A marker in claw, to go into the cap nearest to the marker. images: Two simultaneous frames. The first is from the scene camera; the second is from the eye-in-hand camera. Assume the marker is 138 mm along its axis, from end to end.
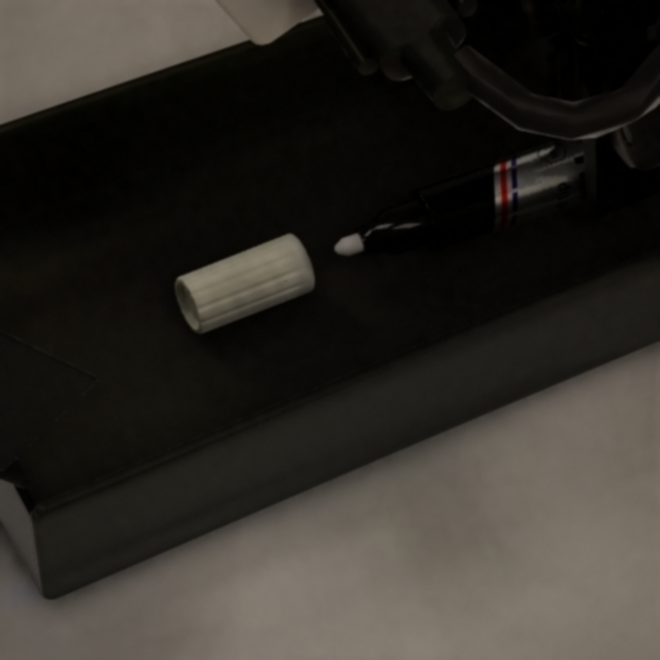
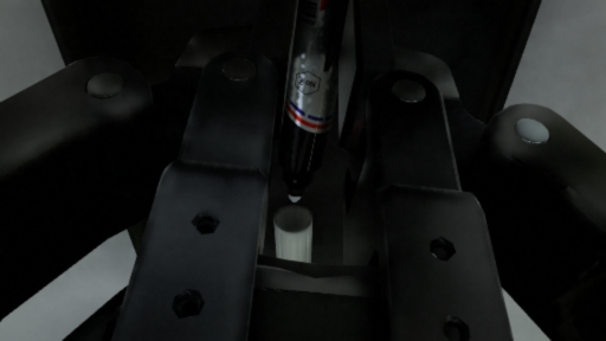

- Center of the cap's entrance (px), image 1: (300, 262)
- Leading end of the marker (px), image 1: (334, 250)
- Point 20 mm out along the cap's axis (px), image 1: (379, 231)
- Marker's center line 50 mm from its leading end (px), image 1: (538, 182)
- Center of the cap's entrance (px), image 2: (293, 217)
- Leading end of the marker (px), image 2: (294, 201)
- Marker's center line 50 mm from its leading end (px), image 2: (310, 78)
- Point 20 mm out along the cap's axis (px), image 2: (292, 175)
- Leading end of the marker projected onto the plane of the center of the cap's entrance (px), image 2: (294, 217)
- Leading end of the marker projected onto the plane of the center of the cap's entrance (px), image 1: (301, 263)

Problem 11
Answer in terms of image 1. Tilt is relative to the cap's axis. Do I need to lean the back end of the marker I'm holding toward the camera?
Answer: No.

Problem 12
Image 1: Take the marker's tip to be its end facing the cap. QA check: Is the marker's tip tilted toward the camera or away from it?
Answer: The tip is tilted 6° away from the camera.

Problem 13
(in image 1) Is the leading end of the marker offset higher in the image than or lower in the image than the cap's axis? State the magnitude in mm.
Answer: Lower, 0.3 mm

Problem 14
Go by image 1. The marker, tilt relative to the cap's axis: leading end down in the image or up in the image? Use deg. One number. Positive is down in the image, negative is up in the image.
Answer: -3

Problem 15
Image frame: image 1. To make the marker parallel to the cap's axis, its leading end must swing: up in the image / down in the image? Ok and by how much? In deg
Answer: Down, 3°
